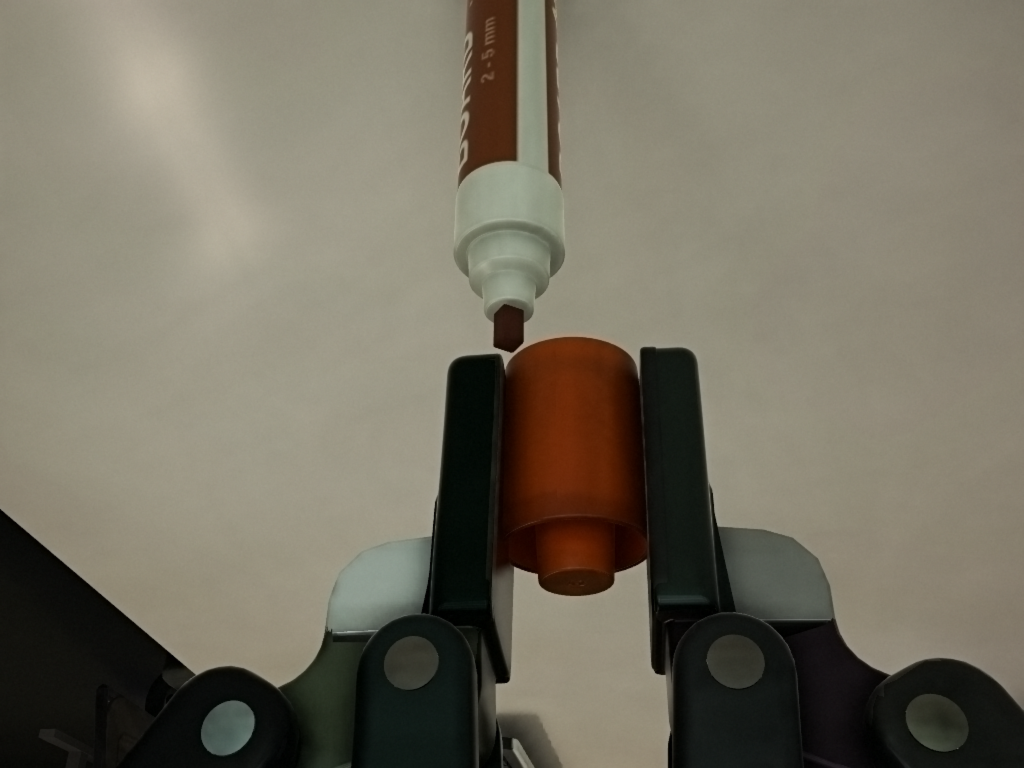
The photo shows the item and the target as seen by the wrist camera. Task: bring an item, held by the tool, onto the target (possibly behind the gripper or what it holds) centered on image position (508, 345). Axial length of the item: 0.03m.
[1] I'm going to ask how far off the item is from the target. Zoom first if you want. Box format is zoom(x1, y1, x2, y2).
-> zoom(370, 210, 790, 630)
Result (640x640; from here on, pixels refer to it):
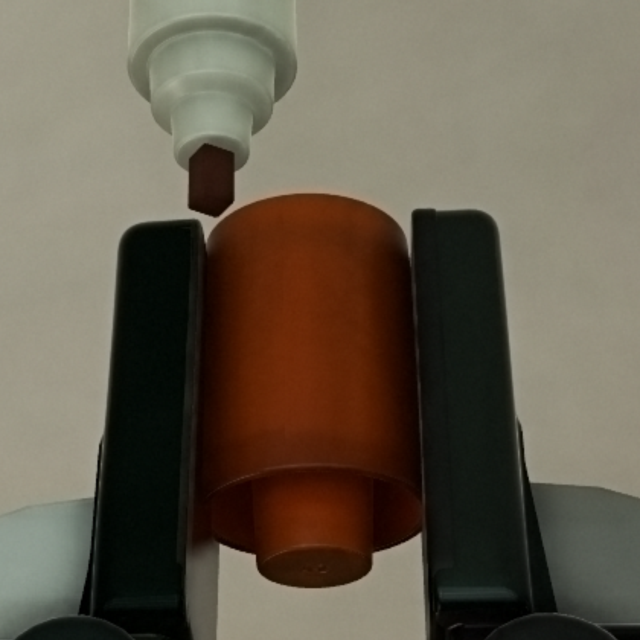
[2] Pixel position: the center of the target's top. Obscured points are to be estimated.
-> (211, 206)
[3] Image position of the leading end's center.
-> (305, 248)
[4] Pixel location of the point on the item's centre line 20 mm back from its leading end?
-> (311, 452)
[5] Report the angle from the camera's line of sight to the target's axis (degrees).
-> 56°
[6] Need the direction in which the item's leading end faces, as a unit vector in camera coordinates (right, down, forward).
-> [0.01, -0.85, 0.53]
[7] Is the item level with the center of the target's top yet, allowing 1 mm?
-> no
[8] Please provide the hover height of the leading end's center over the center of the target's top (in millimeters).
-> 10.8 mm
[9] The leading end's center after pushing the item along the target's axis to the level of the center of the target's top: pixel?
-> (303, 150)
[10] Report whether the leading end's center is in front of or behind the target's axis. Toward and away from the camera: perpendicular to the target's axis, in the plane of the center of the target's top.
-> in front
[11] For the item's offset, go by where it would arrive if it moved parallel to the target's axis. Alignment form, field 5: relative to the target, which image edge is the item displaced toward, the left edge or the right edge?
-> Right edge
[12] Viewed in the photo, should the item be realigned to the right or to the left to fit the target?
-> Left
